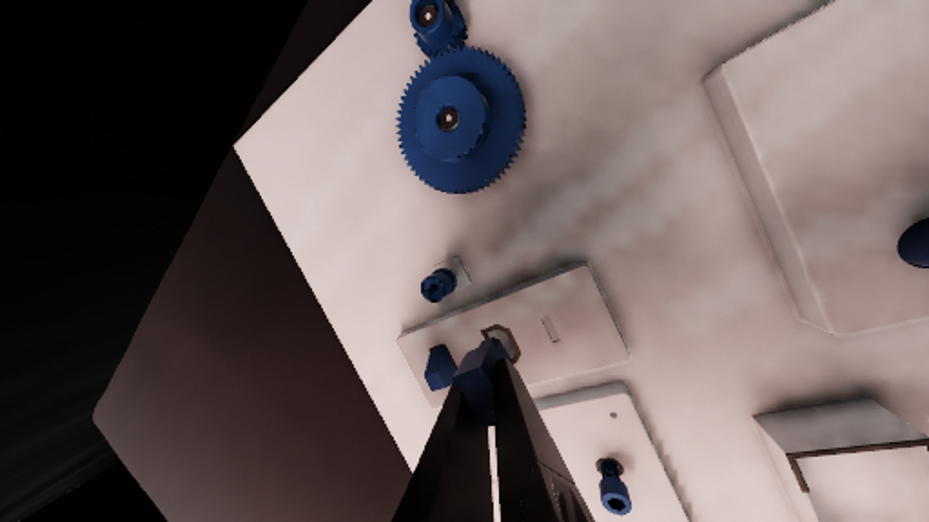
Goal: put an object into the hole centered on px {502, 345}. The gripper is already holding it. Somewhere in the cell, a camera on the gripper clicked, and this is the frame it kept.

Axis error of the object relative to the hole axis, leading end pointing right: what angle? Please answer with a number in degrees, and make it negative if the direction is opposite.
+1
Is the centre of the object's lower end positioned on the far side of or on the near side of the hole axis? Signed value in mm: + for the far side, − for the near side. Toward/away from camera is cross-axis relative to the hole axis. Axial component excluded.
-12.4
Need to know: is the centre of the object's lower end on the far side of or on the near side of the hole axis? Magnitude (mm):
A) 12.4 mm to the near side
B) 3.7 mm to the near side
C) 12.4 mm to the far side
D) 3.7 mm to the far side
A
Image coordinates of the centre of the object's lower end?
(498,354)
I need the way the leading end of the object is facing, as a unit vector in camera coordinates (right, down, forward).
[0.32, -0.23, 0.92]
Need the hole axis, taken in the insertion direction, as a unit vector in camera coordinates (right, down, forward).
[0.30, -0.22, 0.93]
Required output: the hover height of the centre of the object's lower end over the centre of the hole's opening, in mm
28.4 mm
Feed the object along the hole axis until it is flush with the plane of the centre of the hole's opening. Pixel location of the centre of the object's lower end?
(509,325)
